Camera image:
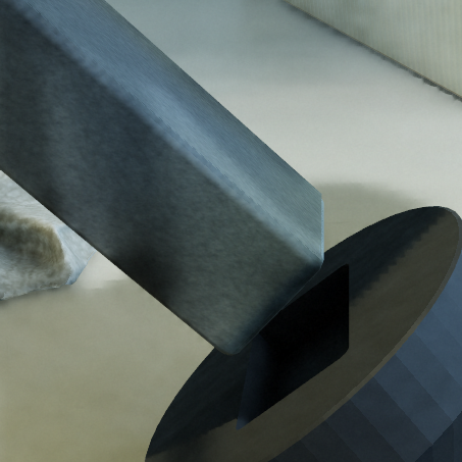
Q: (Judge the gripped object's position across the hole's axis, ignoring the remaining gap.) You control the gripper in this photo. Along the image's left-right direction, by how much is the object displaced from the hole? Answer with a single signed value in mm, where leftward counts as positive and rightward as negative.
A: -7.5 mm
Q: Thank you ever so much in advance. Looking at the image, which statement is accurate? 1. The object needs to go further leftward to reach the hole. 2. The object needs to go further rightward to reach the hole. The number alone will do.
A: 1
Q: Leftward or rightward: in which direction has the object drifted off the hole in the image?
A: Rightward
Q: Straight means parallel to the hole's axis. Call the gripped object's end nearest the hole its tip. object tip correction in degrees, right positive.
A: -8
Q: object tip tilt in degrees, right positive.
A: 8
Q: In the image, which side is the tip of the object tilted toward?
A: Right
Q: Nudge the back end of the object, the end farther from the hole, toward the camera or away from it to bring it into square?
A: Toward the camera
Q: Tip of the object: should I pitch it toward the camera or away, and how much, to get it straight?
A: Away, 3°
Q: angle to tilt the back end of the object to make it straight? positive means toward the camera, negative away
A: +3°
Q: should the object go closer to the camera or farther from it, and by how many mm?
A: farther from the camera, 2.2 mm
